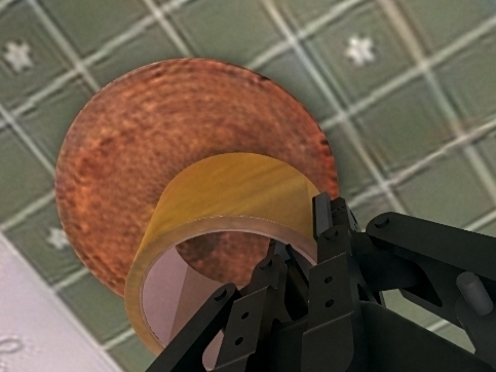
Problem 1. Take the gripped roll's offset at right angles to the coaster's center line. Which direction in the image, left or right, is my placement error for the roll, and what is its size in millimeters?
Right, 27 mm
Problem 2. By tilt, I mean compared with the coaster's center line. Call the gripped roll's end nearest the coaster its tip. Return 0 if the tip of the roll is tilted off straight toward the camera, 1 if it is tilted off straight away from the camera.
0
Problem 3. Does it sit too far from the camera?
Yes.
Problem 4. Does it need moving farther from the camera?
No.
